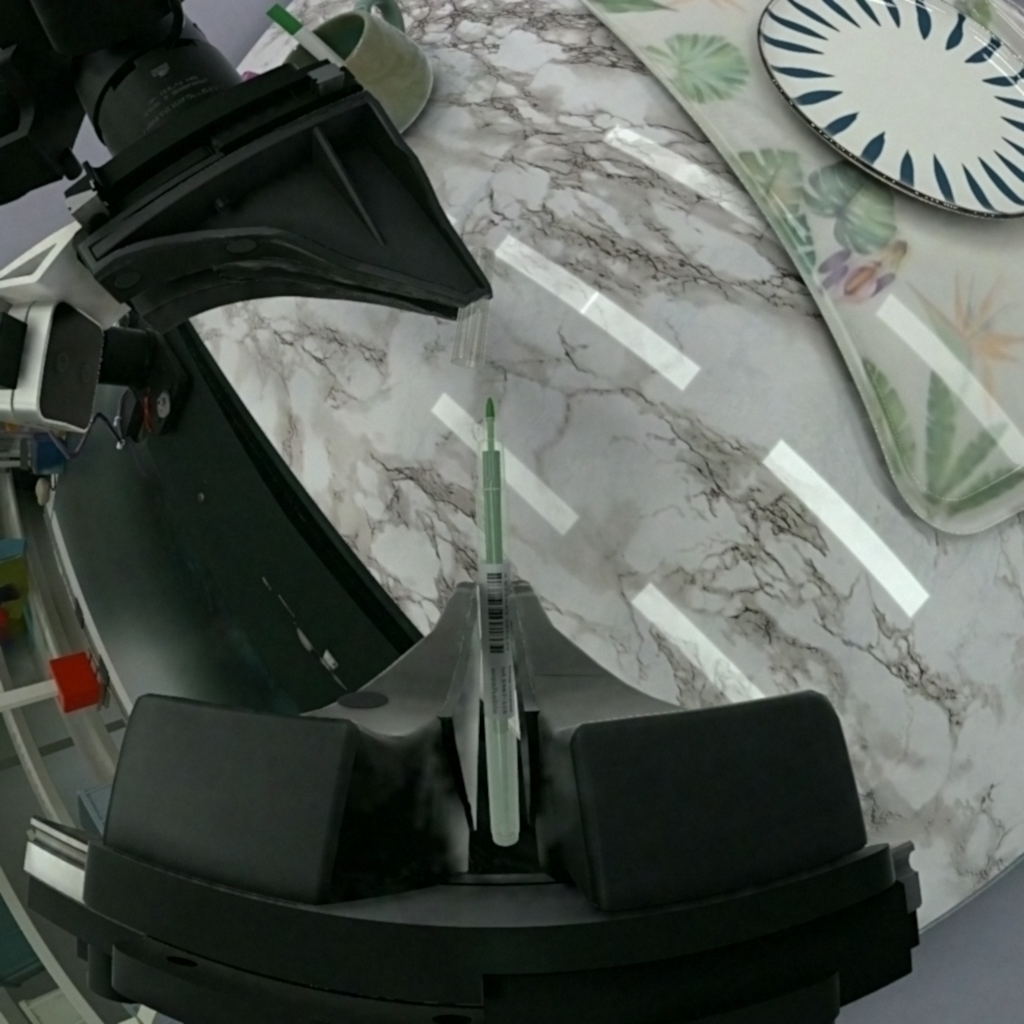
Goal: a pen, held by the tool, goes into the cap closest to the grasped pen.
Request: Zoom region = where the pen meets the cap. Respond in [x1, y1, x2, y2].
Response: [420, 330, 590, 500]
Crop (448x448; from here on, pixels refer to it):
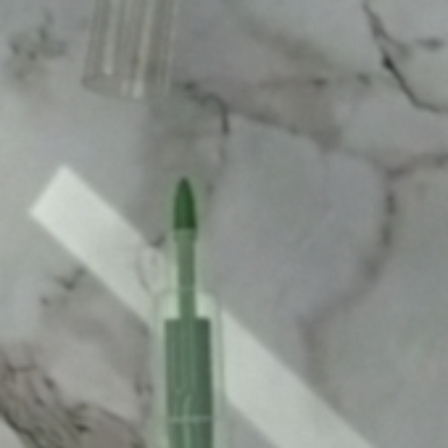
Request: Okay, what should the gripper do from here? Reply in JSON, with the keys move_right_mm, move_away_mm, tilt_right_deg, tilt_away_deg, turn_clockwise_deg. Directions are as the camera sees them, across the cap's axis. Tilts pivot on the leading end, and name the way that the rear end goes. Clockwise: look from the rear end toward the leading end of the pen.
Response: {"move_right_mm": -8.2, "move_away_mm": 10.0, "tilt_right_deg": -8, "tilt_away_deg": -3, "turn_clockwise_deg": 0}
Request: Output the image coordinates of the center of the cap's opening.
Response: [123, 88]
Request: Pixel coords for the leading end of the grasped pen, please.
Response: [183, 176]
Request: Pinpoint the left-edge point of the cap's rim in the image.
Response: [88, 84]
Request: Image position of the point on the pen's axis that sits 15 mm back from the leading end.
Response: [187, 310]
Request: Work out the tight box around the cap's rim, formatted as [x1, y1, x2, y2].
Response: [88, 77, 158, 98]
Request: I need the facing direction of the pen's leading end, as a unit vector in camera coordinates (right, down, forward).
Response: [-0.03, -1.00, -0.06]
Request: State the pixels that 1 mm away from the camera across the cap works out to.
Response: 2.3
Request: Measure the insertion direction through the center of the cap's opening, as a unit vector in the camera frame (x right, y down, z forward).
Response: [0.10, -0.99, 0.00]
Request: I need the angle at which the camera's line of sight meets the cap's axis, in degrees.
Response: 74
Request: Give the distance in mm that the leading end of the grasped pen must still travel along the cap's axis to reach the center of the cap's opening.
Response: 12.4 mm
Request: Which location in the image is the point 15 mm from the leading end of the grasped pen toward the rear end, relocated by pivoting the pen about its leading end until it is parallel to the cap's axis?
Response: [169, 309]
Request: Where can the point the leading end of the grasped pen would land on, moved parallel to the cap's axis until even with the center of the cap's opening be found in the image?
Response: [196, 71]
